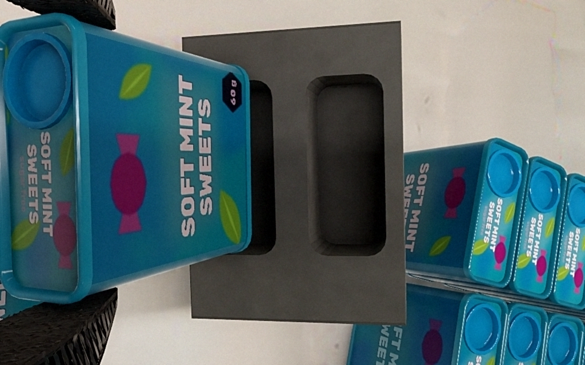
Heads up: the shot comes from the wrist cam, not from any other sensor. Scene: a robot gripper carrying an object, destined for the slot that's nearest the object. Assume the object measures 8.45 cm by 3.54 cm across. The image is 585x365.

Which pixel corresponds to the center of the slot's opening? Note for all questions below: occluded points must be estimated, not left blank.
(237, 168)

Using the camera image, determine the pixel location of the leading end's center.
(216, 159)

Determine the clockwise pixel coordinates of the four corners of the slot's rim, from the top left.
(199, 83), (271, 78), (276, 255), (205, 254)

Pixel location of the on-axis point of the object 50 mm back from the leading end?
(144, 159)

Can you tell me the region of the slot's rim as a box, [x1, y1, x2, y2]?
[199, 78, 276, 255]

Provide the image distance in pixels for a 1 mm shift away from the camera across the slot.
1.9

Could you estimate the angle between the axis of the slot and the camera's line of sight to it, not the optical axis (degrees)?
17°

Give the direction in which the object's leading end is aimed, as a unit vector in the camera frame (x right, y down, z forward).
[0.42, -0.04, 0.91]

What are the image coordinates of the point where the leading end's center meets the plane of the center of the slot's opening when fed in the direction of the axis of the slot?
(230, 159)

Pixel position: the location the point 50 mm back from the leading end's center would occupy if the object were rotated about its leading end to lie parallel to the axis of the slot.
(171, 160)

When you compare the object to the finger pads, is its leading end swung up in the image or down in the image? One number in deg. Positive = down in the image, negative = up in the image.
0

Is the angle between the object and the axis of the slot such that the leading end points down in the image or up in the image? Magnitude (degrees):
Down, 1°

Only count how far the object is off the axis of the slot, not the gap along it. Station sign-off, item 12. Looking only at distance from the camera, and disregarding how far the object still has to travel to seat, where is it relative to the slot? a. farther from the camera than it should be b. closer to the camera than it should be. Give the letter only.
a

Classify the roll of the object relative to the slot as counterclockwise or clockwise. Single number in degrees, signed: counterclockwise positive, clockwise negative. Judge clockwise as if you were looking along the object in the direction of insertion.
-1

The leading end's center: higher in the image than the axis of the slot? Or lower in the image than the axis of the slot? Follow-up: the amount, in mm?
Higher, 4.8 mm

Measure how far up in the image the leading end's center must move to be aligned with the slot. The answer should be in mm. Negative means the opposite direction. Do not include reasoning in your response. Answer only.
-4.8

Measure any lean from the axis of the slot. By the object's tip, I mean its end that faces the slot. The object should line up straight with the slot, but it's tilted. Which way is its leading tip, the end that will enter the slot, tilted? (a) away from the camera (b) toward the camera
b

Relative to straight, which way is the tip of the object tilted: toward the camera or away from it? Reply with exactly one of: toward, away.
toward

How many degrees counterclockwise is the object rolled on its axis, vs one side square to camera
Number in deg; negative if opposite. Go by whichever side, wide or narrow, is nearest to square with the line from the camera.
0

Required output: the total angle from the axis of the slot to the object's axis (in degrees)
13°
